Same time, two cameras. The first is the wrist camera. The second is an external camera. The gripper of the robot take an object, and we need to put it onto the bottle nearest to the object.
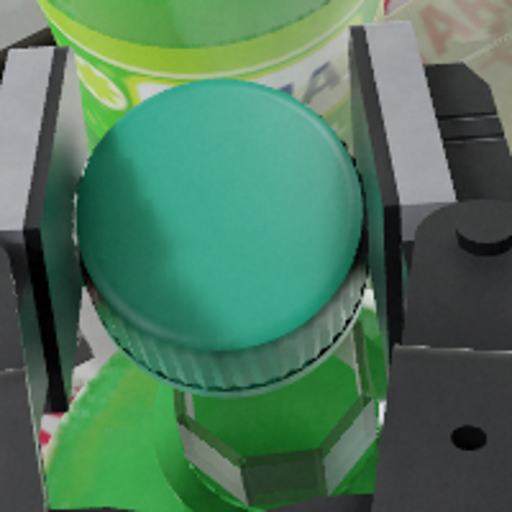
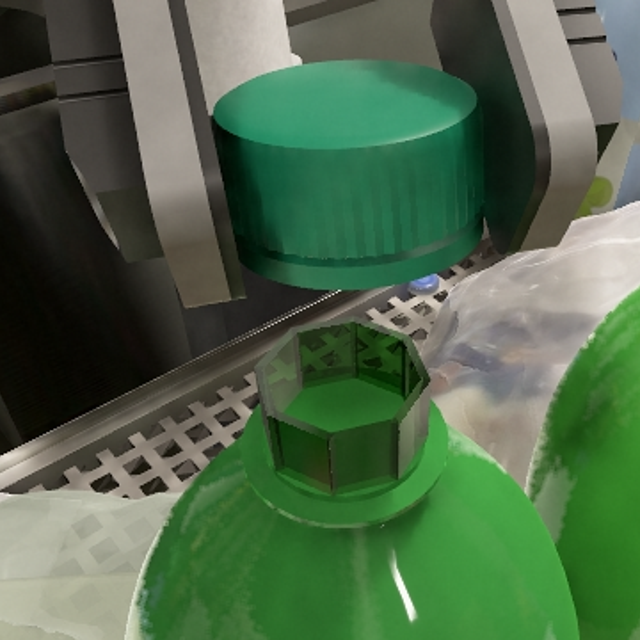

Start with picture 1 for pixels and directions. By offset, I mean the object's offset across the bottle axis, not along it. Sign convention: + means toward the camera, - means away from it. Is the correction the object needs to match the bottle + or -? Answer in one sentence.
The correction is +.
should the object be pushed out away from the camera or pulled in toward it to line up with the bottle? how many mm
pulled in toward the camera, 2 mm
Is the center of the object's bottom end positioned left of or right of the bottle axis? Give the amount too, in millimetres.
2 mm left
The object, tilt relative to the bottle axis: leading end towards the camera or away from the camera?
away
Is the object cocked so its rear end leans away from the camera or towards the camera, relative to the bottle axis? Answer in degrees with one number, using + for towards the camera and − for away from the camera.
10
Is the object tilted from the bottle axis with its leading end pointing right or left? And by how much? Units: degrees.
0°
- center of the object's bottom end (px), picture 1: (227, 258)
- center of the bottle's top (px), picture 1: (269, 370)
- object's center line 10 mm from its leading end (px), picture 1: (221, 228)
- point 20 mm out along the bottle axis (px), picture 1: (256, 295)
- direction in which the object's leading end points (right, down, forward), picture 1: [0.11, 0.44, 0.89]
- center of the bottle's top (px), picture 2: (342, 373)
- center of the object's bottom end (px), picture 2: (358, 227)
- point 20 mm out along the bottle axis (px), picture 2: (336, 265)
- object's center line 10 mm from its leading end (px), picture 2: (351, 149)
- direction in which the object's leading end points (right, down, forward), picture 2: [0.02, 0.80, 0.60]
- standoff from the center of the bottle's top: 27 mm
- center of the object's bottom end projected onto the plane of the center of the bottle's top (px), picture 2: (362, 377)
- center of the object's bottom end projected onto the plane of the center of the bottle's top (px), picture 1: (247, 360)
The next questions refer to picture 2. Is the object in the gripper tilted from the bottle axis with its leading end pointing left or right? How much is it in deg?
3° right
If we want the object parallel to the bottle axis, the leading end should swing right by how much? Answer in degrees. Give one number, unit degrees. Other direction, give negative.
-3
